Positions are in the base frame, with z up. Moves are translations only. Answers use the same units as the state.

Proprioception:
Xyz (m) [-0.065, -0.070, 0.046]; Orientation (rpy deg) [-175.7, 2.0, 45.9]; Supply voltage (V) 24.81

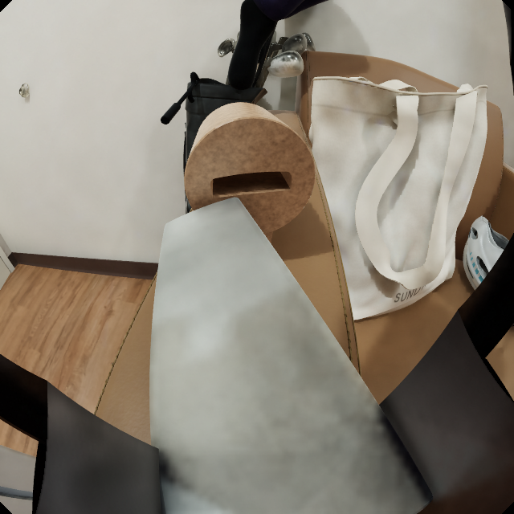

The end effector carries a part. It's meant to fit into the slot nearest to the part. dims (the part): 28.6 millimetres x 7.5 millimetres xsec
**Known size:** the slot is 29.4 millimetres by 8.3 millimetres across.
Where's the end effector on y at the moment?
-0.070
